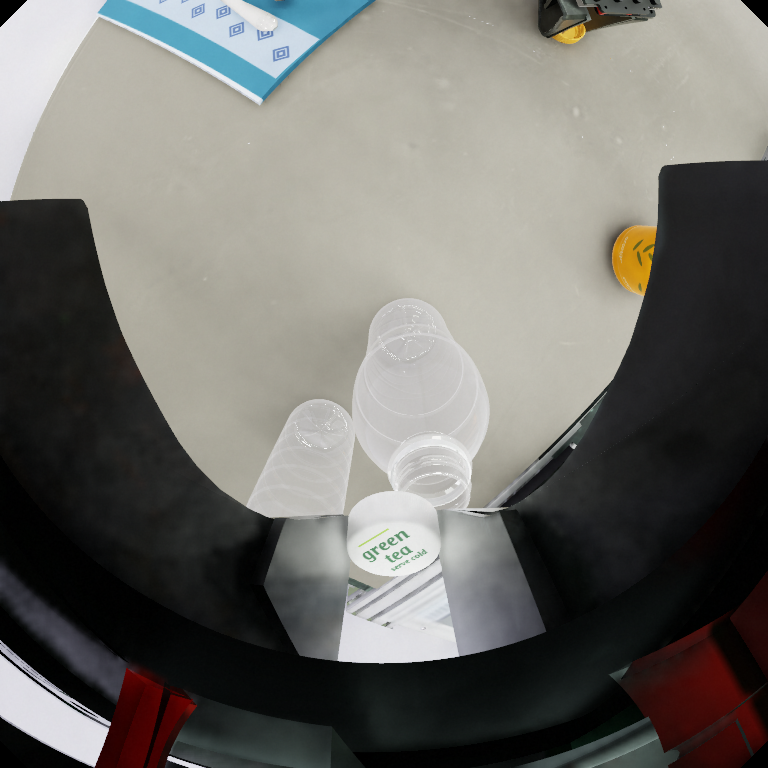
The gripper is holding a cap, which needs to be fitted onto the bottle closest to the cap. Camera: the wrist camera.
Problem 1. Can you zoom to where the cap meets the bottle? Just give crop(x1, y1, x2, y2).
crop(270, 360, 530, 620)
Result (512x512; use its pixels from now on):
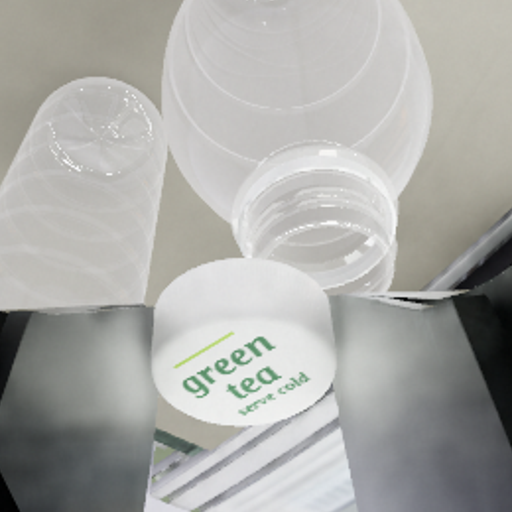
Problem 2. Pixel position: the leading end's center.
(242, 322)
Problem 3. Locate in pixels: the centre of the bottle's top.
(324, 276)
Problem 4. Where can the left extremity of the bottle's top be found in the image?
(251, 282)
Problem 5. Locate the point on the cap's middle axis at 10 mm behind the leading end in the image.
(244, 366)
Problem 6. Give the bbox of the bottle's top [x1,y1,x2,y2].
[253, 221, 394, 325]
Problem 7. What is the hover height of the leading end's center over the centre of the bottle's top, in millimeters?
5.1
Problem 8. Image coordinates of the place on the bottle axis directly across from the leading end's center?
(327, 296)
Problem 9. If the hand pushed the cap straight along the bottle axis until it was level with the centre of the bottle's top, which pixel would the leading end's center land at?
(242, 301)
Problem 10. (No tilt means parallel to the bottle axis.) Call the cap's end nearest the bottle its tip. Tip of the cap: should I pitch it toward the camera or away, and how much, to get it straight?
Away, 2°
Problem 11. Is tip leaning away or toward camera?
toward
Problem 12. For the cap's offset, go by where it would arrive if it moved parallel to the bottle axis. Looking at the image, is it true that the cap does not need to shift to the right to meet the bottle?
No
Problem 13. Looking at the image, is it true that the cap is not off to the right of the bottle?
Yes
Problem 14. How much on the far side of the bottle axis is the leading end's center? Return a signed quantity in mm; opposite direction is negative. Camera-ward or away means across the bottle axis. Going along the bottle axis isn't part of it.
4.5
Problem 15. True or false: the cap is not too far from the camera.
False
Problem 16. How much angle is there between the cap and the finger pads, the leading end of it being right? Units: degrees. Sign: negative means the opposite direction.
0
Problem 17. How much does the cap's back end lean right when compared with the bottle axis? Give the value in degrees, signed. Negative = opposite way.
1
